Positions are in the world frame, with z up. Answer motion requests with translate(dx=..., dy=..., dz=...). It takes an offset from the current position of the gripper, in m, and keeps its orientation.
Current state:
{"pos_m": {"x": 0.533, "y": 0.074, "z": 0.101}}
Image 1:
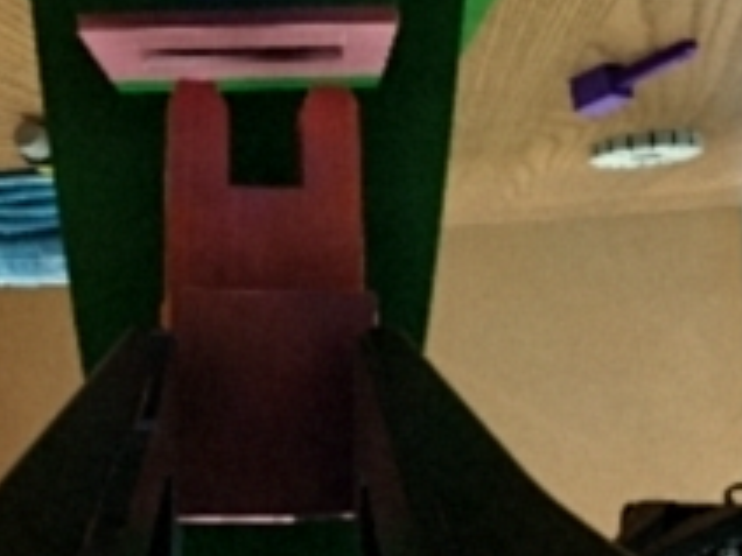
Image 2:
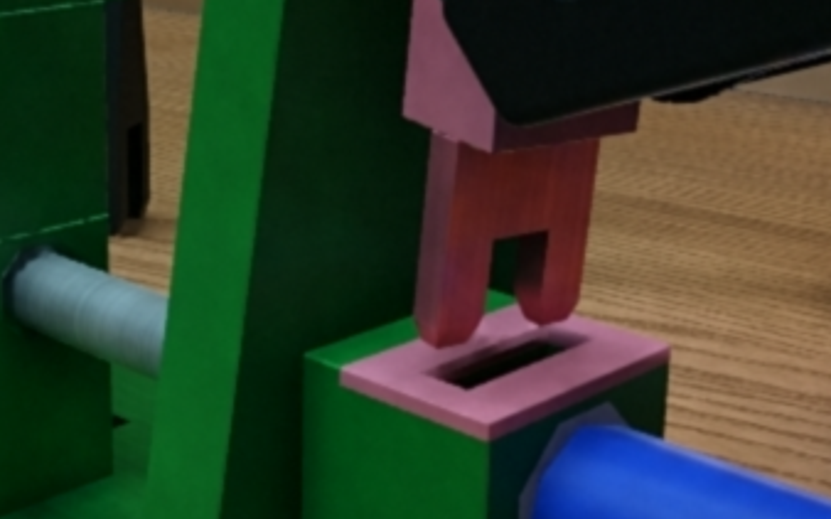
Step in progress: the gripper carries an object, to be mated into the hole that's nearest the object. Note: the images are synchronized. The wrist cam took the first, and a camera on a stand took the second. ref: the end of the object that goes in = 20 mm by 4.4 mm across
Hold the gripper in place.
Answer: translate(dx=0.000, dy=0.000, dz=0.000)
